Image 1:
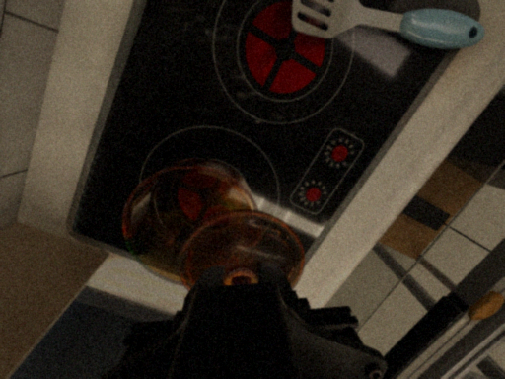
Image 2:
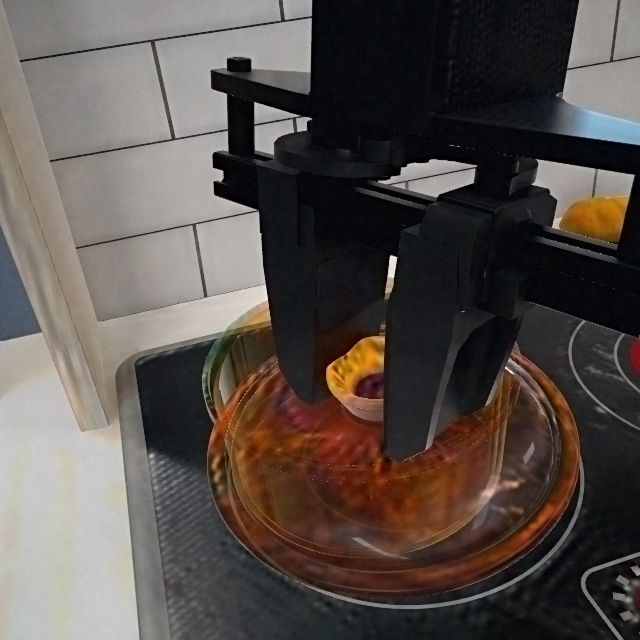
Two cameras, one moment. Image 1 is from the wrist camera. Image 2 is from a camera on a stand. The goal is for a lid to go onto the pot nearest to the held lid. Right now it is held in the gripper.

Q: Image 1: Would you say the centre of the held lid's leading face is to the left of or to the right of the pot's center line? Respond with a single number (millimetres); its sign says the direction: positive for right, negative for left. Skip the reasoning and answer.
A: 33.7

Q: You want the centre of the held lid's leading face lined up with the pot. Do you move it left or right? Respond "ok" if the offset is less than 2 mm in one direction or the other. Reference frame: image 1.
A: left

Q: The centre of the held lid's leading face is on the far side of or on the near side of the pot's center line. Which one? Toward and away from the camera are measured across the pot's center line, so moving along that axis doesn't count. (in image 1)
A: far side

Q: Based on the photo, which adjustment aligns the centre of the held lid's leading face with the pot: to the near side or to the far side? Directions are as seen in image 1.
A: near side

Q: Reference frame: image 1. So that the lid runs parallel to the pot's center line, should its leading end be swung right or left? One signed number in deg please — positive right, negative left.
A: 1.0

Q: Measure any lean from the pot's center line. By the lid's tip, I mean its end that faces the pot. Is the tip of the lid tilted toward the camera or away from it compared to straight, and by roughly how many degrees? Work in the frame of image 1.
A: Toward the camera, 3.0°

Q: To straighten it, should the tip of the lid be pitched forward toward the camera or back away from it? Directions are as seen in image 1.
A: The tip should be pitched back away from the camera.
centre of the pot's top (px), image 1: (194, 231)
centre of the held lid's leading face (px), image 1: (241, 264)
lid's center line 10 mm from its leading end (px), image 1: (242, 275)
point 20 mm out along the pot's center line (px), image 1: (187, 249)
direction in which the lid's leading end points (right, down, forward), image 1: [-0.06, -0.40, 0.91]
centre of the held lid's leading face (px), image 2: (387, 435)
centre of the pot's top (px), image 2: (359, 360)
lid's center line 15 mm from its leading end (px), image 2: (382, 387)
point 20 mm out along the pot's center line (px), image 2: (354, 299)
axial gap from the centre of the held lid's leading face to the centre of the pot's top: 5.5 mm
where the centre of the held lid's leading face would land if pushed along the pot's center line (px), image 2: (388, 453)
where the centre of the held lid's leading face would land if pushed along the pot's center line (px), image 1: (241, 259)

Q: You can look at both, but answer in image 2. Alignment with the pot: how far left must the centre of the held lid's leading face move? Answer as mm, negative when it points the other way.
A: 5.9

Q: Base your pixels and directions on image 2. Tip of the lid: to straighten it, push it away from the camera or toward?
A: Toward

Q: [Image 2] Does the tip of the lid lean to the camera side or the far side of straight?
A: It leans to the far side, by 2.6°.
